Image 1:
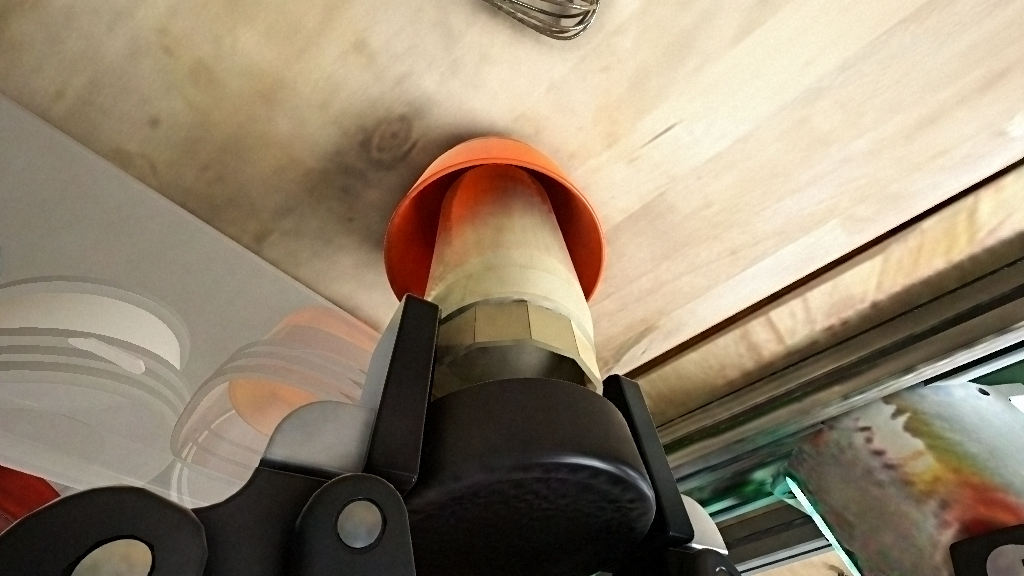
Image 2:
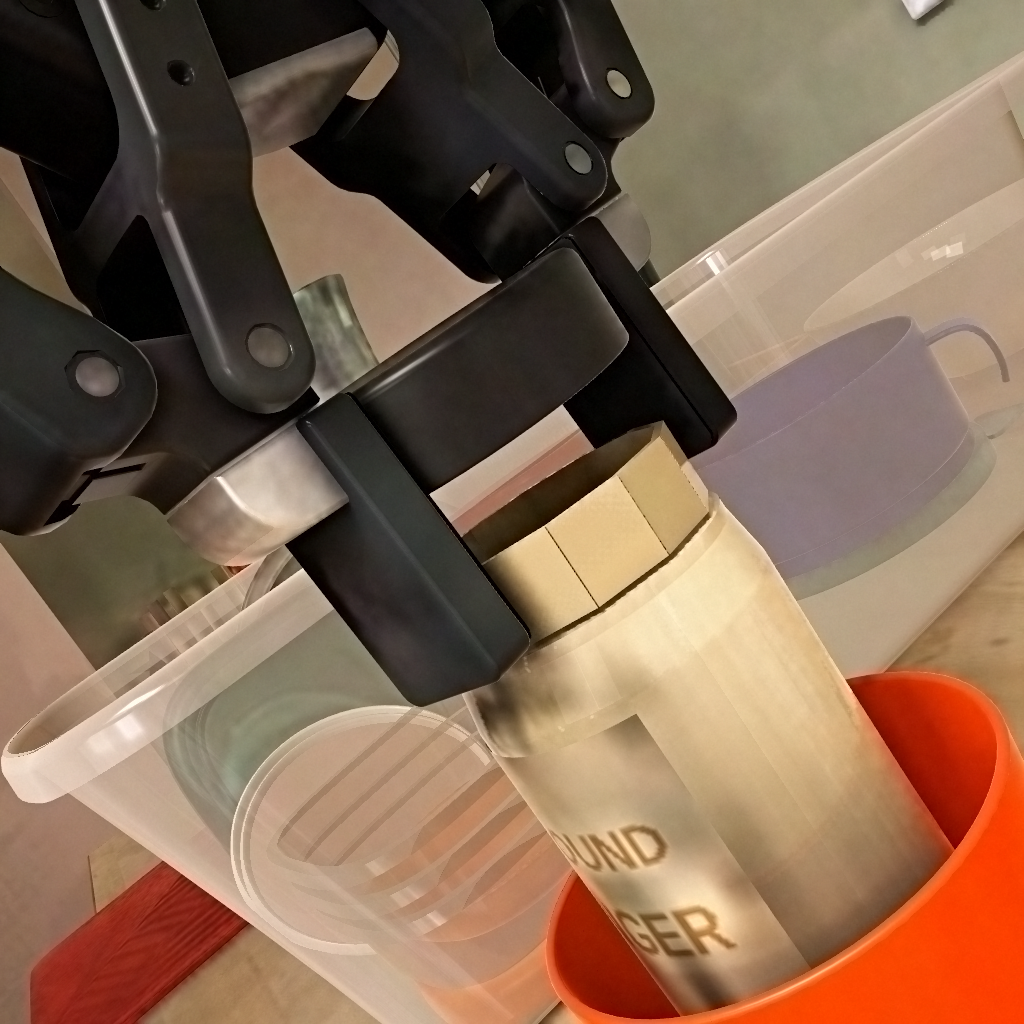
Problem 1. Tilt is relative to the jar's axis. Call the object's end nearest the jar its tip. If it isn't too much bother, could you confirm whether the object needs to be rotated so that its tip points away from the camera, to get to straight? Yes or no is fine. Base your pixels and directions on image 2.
No
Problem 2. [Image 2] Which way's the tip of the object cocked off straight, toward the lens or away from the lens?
Away
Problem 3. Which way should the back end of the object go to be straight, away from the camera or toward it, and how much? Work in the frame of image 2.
Away from the camera, 3 degrees.
